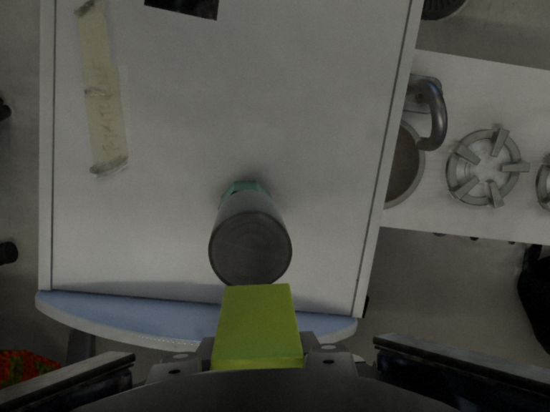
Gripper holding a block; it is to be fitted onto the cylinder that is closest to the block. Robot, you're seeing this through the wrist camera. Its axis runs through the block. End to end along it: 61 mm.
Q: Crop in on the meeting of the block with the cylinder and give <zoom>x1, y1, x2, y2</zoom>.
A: <zoom>130, 172, 370, 412</zoom>
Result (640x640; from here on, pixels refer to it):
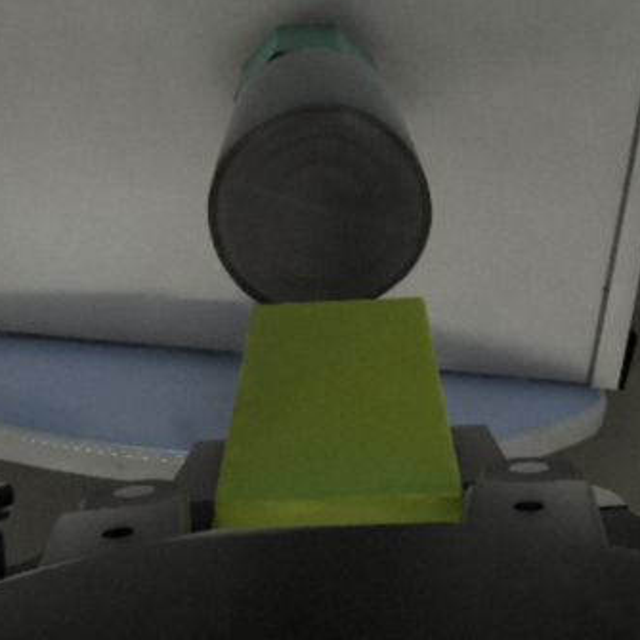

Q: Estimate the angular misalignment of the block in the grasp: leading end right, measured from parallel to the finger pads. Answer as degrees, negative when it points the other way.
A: 0

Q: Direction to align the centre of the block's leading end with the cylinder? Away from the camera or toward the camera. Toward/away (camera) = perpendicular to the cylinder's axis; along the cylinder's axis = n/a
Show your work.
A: Leading end at (342, 379), cylinder at (319, 213)
Gap along the axis ≈ 28.6 mm
Pushed straight on, it lands at (336, 309)
Its miss has a component of 97.5 px away from the camera
Scale that way ≈ 4.75 px/mm
Offset = 97.5 / 4.75 = 20.5 mm
Answer: toward

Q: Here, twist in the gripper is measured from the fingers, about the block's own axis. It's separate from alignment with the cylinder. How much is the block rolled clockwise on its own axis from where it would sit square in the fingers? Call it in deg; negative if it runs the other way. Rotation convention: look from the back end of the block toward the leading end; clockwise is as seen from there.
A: 0

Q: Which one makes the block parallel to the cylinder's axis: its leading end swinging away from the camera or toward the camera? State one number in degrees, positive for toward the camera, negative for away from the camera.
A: +2

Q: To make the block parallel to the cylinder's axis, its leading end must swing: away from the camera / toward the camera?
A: toward

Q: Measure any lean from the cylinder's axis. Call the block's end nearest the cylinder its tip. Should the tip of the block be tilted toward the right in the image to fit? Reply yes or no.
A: no

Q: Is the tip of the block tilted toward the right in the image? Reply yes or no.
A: yes

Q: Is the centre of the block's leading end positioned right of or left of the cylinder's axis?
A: right

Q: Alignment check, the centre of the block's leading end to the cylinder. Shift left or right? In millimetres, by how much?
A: left, 2.2 mm

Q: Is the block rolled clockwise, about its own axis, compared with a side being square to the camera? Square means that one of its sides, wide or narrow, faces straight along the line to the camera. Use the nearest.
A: no

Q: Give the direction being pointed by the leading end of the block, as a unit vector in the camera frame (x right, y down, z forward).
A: [-0.04, -0.20, 0.98]

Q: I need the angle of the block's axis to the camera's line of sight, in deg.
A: 26°

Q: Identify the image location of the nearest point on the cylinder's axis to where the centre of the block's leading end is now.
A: (322, 270)
